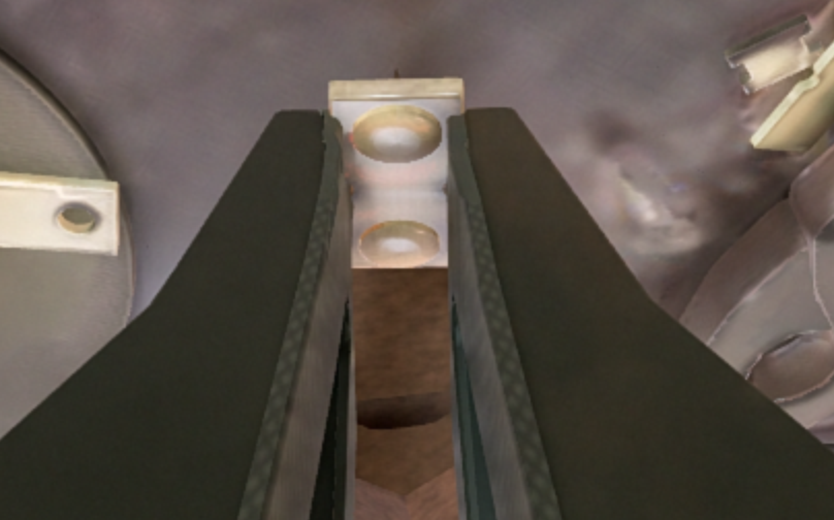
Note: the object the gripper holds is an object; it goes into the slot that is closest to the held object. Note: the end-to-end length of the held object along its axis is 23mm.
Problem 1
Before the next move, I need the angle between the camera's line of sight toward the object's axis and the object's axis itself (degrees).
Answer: 32°
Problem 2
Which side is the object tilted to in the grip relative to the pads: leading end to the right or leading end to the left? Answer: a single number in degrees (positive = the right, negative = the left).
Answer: 0
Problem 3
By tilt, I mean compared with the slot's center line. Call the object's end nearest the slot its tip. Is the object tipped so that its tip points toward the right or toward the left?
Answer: Its tip points toward the left.
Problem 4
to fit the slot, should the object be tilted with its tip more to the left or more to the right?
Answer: right
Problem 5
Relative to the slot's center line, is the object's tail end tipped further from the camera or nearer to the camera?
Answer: Nearer
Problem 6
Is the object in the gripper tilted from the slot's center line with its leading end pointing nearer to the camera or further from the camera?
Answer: Further
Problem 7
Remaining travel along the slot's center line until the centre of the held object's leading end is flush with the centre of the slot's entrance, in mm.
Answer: 25 mm
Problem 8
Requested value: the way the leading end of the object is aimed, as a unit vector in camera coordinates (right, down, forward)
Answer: [0.03, 0.55, 0.84]
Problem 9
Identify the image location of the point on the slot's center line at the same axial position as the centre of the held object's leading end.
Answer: (353,238)
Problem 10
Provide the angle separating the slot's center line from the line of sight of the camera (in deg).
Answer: 38°
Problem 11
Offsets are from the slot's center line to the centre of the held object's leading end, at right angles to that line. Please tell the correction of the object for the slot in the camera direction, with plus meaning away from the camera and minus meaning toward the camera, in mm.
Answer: +5 mm
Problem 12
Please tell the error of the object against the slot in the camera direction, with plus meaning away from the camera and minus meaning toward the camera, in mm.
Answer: -5 mm
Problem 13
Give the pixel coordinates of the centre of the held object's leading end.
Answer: (400,265)
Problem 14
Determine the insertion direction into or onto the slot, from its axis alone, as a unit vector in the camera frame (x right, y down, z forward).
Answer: [0.19, 0.69, 0.70]
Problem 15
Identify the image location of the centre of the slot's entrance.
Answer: (402,411)
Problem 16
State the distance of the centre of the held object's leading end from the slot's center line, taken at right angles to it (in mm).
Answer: 6 mm
